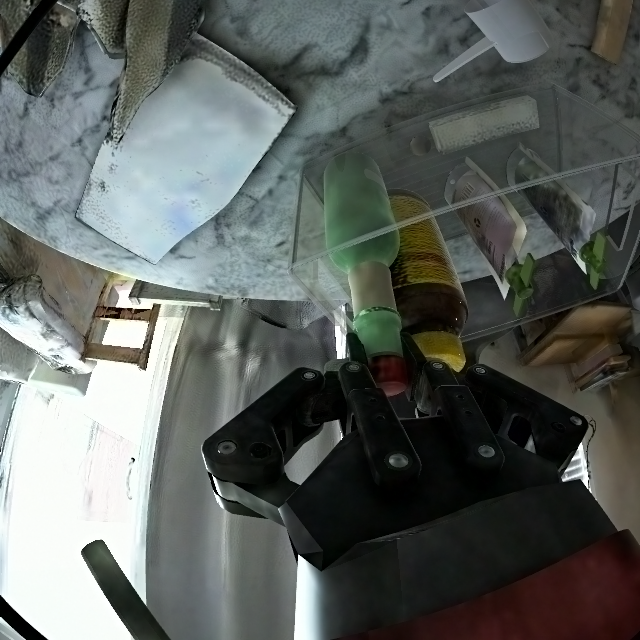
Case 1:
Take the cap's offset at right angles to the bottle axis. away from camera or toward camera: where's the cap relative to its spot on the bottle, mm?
away from camera, 2.4 mm
